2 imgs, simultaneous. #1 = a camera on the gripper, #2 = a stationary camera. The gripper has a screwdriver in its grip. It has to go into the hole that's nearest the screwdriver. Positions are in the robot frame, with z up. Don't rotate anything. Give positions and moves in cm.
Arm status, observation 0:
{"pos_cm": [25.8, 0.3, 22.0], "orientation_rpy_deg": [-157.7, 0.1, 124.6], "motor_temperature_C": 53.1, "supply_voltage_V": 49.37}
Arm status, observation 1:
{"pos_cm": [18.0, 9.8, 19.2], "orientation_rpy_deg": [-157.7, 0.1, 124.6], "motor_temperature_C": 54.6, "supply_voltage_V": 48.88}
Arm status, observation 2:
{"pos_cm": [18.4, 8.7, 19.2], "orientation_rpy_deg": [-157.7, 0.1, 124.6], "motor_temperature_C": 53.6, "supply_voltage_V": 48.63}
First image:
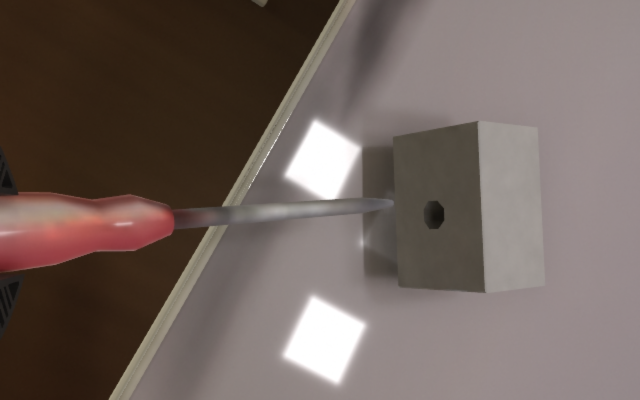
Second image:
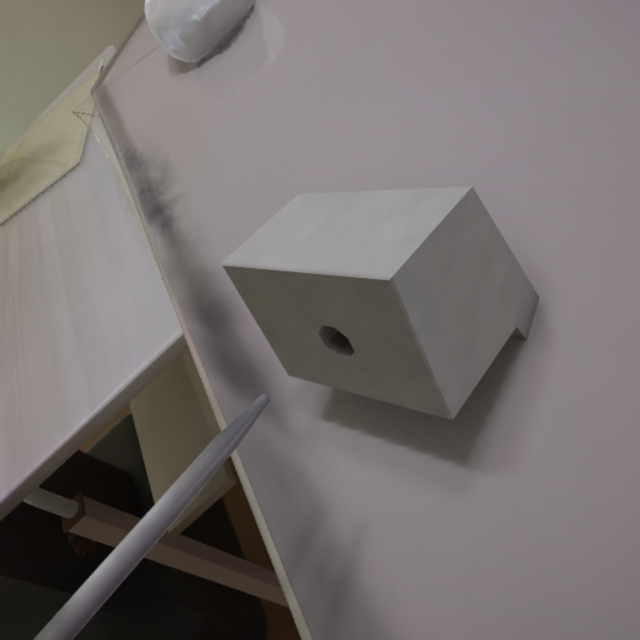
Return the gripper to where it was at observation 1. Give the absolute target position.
[18.0, 9.8, 19.2]
